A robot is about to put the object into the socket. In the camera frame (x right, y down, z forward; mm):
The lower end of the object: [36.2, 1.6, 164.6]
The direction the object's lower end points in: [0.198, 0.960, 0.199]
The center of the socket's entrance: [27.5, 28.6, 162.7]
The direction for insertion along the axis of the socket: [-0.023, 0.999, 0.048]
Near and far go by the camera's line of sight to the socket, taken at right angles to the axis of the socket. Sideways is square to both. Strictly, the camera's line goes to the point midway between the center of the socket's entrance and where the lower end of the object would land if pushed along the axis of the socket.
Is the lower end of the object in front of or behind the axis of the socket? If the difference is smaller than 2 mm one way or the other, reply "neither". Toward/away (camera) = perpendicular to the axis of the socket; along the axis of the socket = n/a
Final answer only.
behind
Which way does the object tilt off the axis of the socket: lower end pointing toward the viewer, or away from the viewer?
away
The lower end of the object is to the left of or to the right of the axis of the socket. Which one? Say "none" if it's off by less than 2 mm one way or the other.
right
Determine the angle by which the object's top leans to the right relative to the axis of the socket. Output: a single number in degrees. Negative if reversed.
-11
